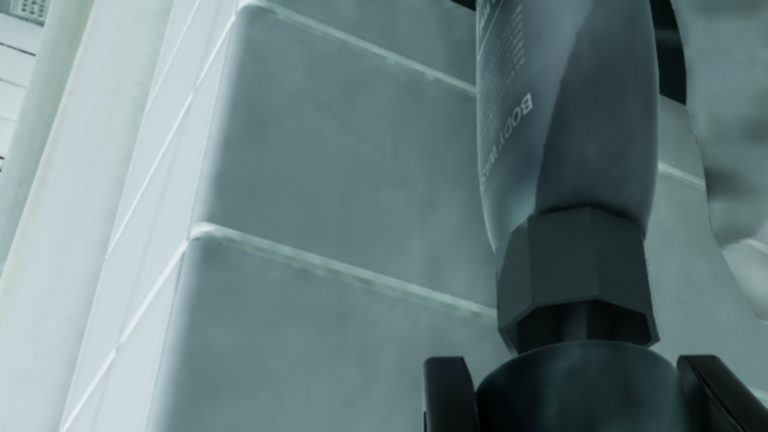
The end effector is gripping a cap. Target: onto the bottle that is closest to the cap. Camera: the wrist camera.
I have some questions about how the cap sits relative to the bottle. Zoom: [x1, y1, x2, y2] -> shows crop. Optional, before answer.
[330, 62, 700, 432]
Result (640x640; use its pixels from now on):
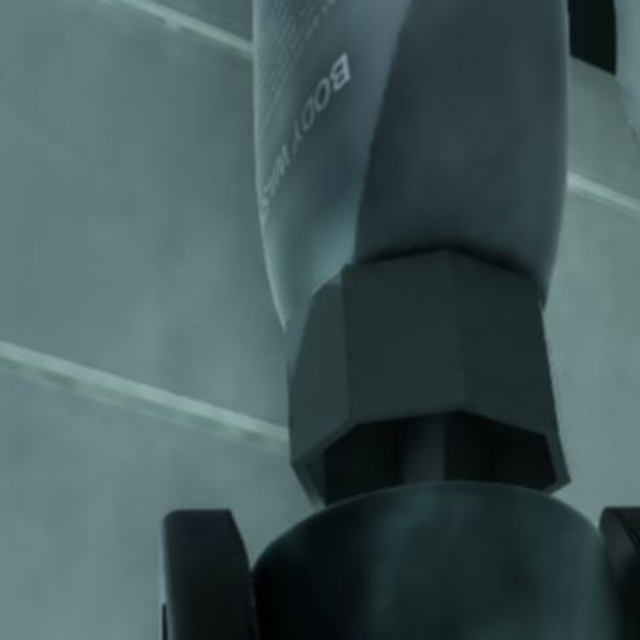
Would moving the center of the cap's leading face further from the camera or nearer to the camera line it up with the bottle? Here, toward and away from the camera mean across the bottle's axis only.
Further
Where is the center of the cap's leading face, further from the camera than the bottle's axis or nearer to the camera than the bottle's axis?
Nearer
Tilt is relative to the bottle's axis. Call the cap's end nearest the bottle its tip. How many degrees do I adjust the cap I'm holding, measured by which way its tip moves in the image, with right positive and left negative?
3°
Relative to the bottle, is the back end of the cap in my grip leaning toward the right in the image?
Yes
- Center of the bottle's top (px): (432, 474)
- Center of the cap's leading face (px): (422, 558)
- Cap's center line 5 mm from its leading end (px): (429, 604)
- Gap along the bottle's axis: 14.8 mm
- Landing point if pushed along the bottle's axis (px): (411, 431)
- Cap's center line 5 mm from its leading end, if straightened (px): (426, 605)
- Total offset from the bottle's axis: 10.3 mm
